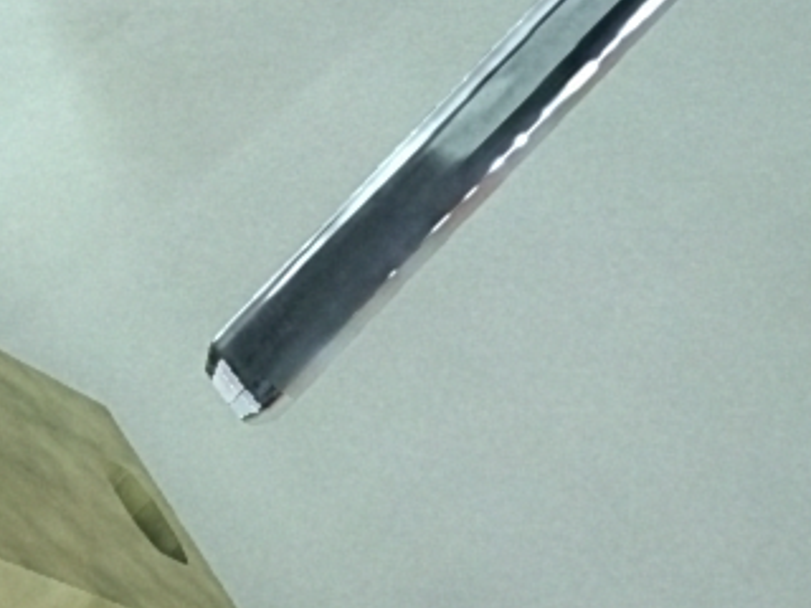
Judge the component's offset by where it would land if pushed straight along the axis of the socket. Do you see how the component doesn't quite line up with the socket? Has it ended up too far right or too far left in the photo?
It's ended up too far left.
